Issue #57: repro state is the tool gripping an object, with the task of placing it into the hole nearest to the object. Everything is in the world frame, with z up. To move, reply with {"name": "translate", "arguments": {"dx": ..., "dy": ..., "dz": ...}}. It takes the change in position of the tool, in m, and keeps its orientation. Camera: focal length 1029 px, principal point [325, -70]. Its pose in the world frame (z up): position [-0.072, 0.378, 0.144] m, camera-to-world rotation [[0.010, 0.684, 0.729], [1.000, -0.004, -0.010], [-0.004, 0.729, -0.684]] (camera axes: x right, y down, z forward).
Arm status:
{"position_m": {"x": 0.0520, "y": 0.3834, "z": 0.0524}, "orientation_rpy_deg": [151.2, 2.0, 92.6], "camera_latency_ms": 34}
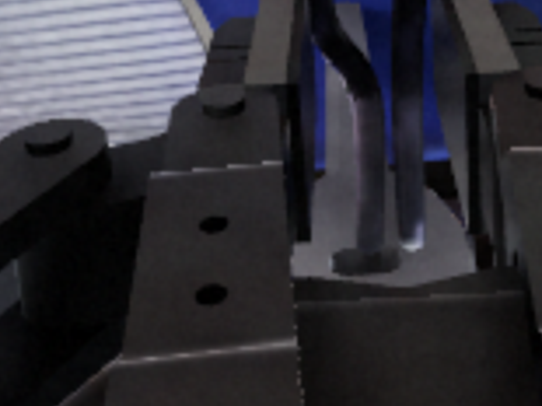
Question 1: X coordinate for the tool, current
0.0520 m
